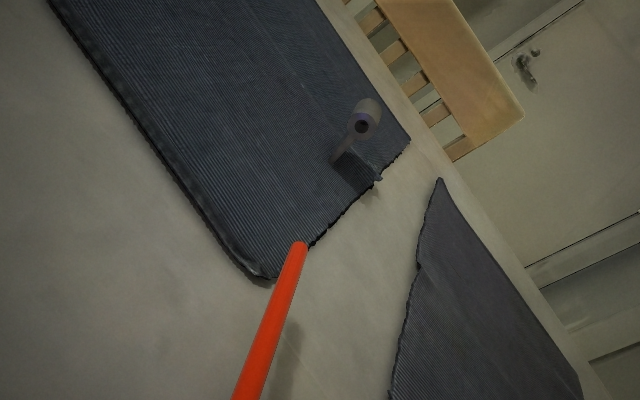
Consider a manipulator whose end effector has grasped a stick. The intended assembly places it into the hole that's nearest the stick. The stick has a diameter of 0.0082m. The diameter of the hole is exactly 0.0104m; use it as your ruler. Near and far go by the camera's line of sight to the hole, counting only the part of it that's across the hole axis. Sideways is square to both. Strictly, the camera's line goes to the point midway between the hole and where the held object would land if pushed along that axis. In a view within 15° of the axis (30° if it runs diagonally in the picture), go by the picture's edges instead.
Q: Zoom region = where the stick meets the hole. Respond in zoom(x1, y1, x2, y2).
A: zoom(200, 80, 440, 320)
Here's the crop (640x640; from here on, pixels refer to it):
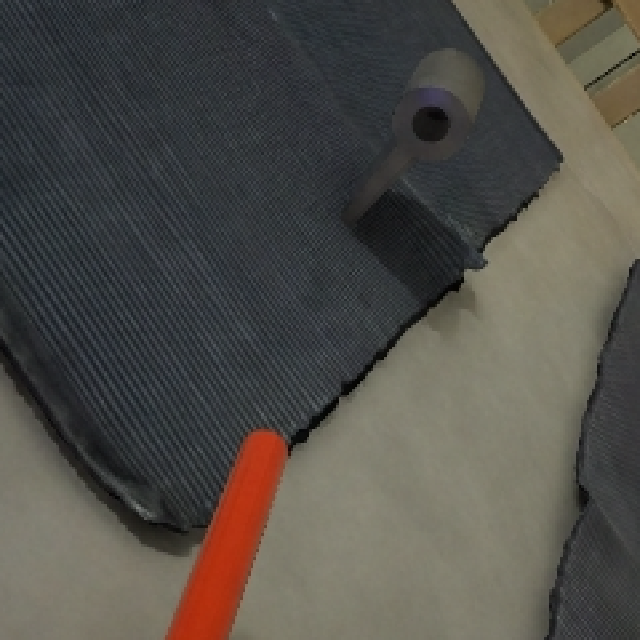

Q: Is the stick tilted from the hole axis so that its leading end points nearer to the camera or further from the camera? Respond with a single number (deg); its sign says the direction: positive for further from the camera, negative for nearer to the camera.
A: 3

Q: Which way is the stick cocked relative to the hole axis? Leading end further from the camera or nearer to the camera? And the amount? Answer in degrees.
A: further, 3 degrees

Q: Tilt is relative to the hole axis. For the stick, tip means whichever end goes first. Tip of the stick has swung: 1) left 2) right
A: 1

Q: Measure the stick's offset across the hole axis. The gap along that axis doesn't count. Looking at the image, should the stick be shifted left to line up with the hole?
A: No

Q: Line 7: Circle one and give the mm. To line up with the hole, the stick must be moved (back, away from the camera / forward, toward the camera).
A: Forward, toward the camera, 8.5 mm

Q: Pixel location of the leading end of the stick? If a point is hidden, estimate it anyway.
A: (265, 449)

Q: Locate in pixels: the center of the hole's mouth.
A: (430, 124)

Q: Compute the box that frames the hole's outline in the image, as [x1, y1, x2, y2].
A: [412, 106, 449, 142]

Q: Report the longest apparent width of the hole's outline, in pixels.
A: 38 px

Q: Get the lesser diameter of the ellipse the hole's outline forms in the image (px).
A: 36 px

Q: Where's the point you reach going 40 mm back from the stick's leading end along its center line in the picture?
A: (216, 584)

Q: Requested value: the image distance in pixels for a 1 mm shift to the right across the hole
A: 3.7

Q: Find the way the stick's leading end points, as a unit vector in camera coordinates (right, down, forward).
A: [0.14, -0.40, 0.90]

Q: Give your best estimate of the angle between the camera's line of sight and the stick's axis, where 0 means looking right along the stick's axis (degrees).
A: 31 degrees

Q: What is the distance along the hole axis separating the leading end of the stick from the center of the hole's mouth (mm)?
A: 164.3 mm

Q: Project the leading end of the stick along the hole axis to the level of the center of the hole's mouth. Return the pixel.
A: (408, 146)

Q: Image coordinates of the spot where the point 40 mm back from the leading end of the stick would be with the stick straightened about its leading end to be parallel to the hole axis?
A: (199, 589)
